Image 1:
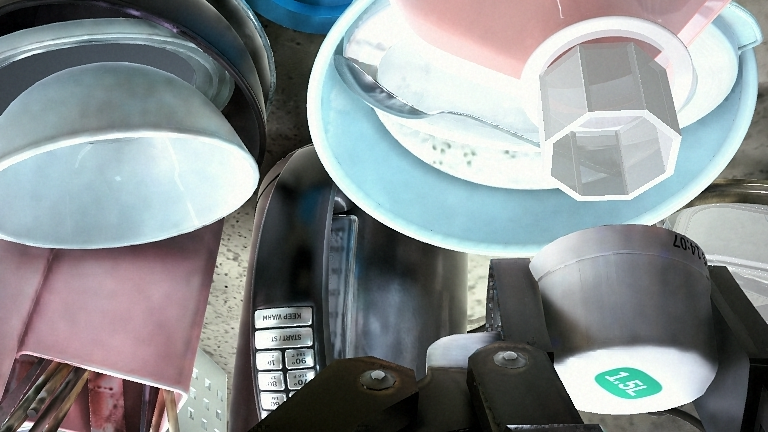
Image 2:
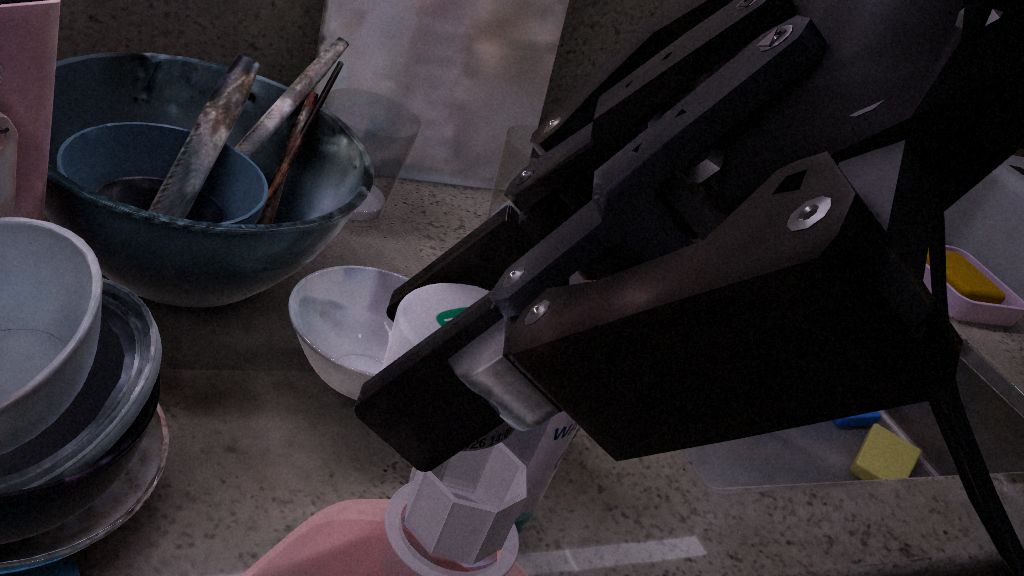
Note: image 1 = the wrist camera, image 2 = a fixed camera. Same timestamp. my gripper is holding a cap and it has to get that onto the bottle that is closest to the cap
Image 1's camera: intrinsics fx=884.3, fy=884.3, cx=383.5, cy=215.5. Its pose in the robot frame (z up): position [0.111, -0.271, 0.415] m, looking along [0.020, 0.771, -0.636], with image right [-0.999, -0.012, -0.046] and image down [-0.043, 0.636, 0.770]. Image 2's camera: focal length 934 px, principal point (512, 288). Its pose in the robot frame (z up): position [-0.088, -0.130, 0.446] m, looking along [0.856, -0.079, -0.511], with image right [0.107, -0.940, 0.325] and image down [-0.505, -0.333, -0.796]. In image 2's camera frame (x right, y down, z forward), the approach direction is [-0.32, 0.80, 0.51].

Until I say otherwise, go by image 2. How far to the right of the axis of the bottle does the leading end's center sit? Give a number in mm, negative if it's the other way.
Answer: -11
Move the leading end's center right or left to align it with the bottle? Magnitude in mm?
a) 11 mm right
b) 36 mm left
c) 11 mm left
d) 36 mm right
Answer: a
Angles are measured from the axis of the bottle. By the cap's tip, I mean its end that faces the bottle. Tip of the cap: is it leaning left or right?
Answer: Right.
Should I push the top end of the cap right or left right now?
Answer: Right
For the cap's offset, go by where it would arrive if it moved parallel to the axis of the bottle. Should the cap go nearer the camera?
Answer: No
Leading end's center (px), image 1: (615, 269)
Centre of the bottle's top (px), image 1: (610, 158)
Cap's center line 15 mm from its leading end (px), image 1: (623, 345)
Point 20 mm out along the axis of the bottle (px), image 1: (624, 244)
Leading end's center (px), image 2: (449, 402)
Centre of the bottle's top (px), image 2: (476, 468)
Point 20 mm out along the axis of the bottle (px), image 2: (504, 404)
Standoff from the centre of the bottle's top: 17 mm
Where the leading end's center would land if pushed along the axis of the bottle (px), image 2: (427, 456)
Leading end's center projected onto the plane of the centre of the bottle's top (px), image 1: (604, 199)
